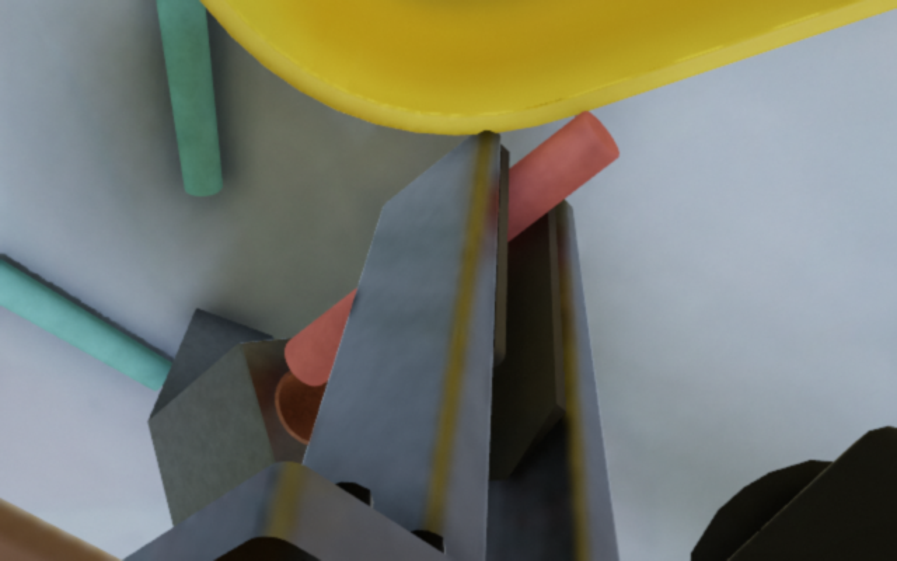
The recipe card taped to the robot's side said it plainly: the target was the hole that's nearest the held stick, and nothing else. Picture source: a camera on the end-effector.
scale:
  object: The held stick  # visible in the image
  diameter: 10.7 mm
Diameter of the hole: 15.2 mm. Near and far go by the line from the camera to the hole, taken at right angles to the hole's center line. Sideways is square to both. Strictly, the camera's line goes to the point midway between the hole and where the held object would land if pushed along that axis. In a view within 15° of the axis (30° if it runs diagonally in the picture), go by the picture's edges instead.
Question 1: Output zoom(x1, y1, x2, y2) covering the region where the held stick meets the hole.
zoom(170, 290, 380, 500)
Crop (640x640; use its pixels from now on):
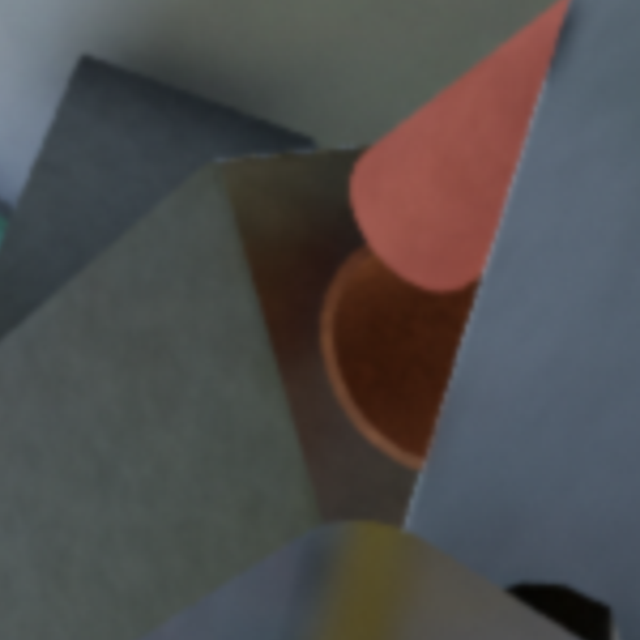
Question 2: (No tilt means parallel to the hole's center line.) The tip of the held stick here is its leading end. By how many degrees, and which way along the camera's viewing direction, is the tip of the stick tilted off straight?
14° toward the camera
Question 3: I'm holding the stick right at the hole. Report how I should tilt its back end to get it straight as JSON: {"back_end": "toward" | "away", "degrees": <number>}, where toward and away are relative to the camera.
{"back_end": "toward", "degrees": 14}
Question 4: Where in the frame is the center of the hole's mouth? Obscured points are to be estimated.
(436, 351)
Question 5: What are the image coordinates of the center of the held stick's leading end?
(413, 221)
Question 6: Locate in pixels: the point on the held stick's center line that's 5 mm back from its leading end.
(463, 182)
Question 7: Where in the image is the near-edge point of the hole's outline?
(357, 409)
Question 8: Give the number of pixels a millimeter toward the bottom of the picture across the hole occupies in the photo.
15.2
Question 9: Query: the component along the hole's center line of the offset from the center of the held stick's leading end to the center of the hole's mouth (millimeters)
5.7 mm
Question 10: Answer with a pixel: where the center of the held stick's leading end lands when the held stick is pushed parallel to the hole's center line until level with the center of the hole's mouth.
(369, 253)
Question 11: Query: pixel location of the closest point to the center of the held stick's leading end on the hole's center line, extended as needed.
(481, 321)
